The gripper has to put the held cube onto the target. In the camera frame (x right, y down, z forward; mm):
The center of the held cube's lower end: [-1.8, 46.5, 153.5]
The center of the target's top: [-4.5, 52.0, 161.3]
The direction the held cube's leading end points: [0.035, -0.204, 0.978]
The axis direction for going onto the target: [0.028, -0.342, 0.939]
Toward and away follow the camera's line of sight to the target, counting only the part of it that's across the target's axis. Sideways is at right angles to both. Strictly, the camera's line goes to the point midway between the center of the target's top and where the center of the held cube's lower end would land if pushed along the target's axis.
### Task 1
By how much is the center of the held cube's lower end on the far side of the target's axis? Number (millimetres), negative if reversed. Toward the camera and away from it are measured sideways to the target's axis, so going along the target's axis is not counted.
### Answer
-8
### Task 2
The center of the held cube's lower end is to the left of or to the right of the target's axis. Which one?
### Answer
right
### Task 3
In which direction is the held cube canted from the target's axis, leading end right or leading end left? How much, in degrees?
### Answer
1° right
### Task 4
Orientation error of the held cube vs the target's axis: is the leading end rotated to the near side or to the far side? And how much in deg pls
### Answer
8° to the far side
